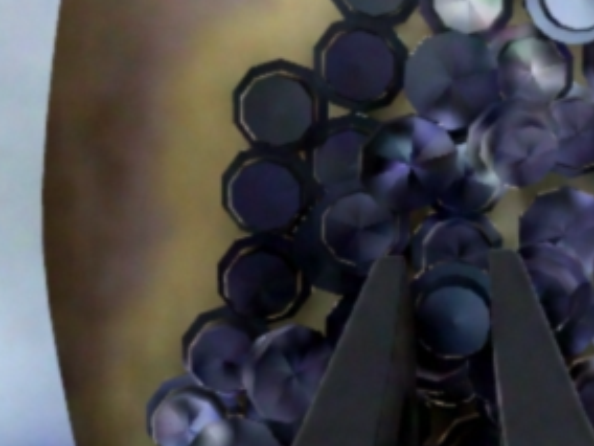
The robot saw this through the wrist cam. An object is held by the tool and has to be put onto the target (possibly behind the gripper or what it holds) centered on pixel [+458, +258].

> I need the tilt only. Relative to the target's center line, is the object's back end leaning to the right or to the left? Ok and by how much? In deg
left, 3°
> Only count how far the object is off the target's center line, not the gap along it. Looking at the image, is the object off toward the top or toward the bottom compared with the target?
It's off toward the bottom of the image.
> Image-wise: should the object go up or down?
Up
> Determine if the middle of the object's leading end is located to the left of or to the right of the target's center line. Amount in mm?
left, 1 mm
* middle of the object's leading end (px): (454, 308)
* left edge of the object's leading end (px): (402, 309)
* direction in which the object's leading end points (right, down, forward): [-0.05, -0.22, 0.97]
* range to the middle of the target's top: 14.3 cm
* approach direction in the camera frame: [-0.11, -0.17, 0.98]
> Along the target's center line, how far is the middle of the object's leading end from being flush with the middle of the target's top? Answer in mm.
Hard to tell when looking along the axis: roughly 0 to 12 mm. A side view would settle it.
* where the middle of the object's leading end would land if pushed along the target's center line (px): (452, 292)
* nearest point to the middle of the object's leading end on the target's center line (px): (461, 272)
